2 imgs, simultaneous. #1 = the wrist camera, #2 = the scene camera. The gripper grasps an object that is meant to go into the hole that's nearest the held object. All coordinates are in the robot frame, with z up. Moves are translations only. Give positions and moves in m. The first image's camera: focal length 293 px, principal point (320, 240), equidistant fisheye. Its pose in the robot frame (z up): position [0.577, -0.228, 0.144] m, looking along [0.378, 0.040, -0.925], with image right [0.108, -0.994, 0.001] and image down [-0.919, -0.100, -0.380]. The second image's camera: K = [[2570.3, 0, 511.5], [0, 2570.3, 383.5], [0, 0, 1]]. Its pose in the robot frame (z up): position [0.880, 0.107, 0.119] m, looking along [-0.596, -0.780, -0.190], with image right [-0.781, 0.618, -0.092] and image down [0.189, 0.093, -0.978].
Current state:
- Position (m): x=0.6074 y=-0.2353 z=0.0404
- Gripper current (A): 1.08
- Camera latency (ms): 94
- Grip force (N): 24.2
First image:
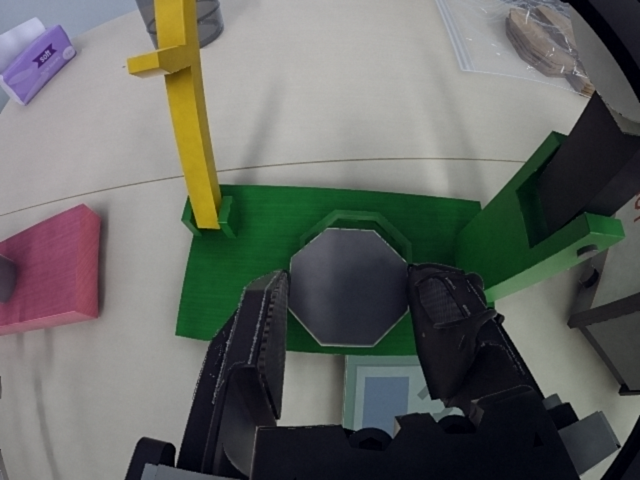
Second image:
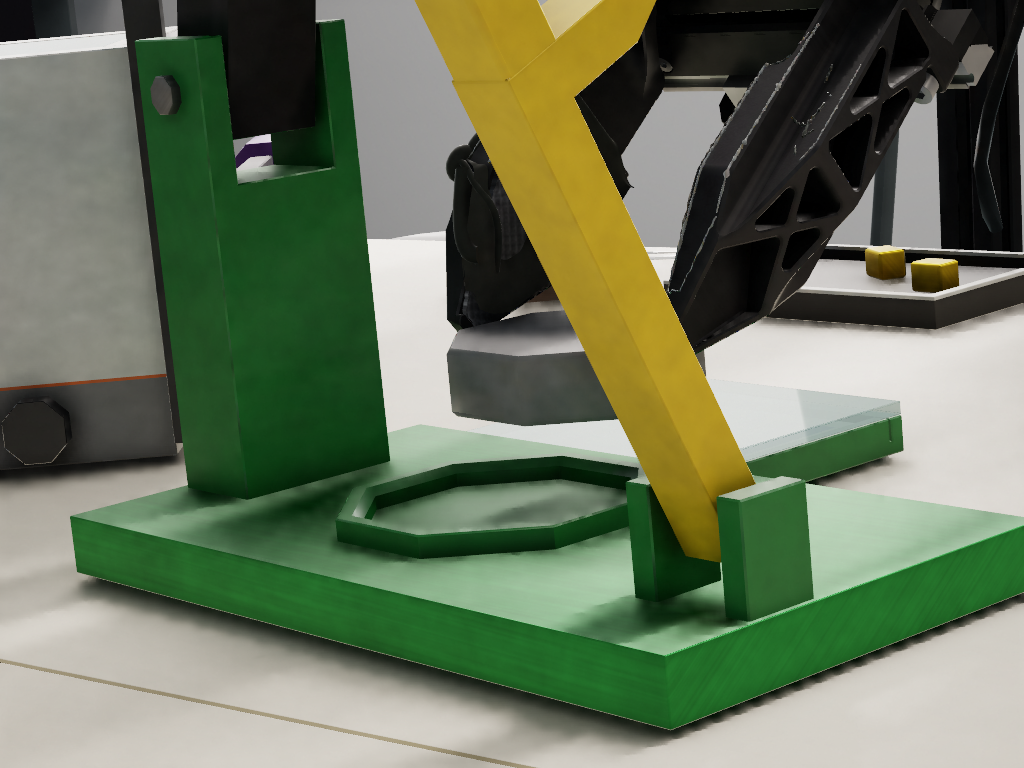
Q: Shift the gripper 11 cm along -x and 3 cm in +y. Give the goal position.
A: x=0.4974 y=-0.2053 z=0.0404

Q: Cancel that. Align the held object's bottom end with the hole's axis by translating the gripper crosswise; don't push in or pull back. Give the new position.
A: x=0.6243 y=-0.2394 z=0.0404
